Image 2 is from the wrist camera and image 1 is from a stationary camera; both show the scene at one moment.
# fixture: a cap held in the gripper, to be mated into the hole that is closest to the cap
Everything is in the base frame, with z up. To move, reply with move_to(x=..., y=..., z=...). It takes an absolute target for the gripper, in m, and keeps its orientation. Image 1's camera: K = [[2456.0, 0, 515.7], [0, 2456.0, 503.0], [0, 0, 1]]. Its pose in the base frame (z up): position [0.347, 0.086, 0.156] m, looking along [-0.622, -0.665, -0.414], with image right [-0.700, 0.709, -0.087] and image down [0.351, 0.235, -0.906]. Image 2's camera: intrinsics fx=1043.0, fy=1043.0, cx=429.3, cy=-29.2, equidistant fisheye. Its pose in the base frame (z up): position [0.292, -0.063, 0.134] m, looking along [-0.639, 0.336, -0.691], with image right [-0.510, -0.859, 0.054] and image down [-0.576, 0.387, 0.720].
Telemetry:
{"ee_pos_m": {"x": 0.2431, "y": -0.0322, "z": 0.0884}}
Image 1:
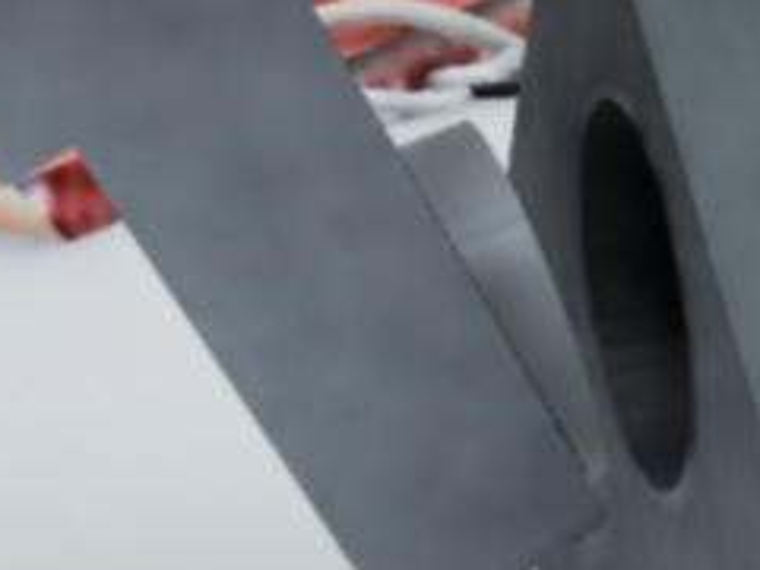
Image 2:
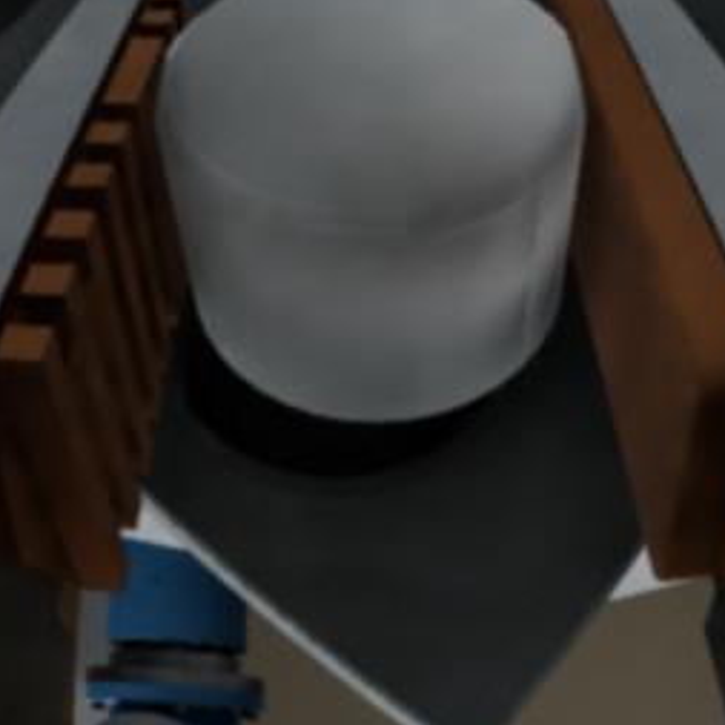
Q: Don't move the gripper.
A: move_to(x=0.2431, y=-0.0322, z=0.0884)

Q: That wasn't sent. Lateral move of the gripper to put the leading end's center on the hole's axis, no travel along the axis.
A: move_to(x=0.2448, y=-0.0295, z=0.0886)
